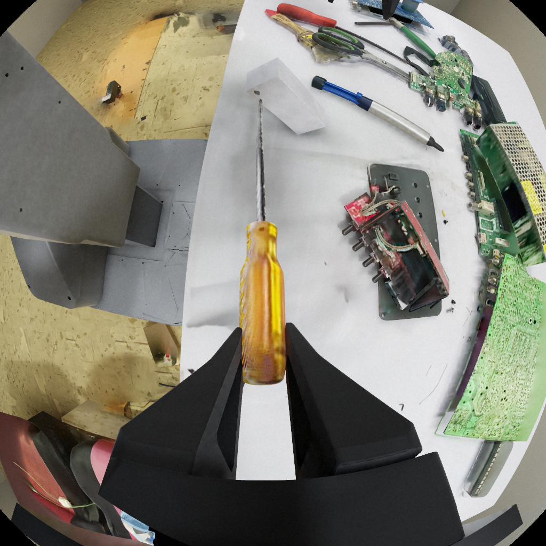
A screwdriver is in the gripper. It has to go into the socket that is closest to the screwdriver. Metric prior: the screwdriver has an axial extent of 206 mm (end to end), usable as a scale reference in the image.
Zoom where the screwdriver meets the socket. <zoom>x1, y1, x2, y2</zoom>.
<zoom>190, 50, 290, 150</zoom>
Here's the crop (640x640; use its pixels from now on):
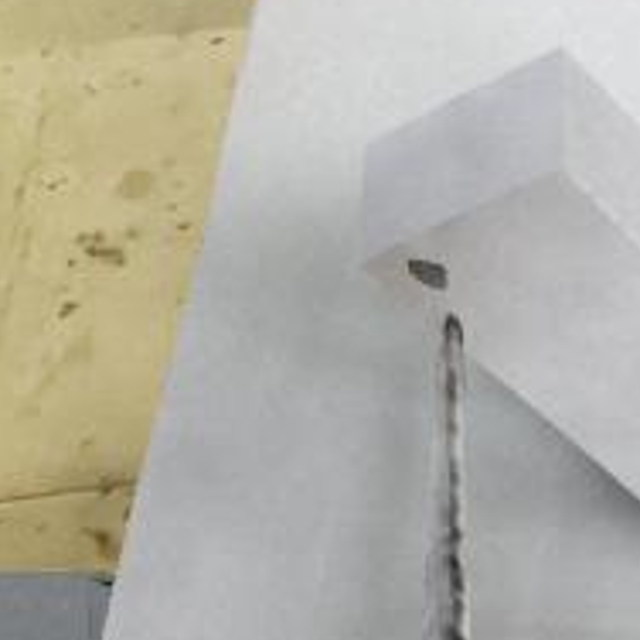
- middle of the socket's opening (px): (430, 273)
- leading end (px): (453, 318)
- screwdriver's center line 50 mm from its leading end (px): (448, 546)
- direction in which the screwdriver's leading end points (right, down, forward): [-0.02, -0.95, 0.31]
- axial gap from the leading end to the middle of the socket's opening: 8.7 mm
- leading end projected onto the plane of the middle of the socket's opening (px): (455, 272)

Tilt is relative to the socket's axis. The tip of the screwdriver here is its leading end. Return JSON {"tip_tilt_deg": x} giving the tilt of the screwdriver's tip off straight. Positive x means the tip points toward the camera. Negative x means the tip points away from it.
{"tip_tilt_deg": -16.8}

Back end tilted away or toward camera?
toward

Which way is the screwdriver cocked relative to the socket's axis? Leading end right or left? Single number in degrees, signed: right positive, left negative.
-0.1
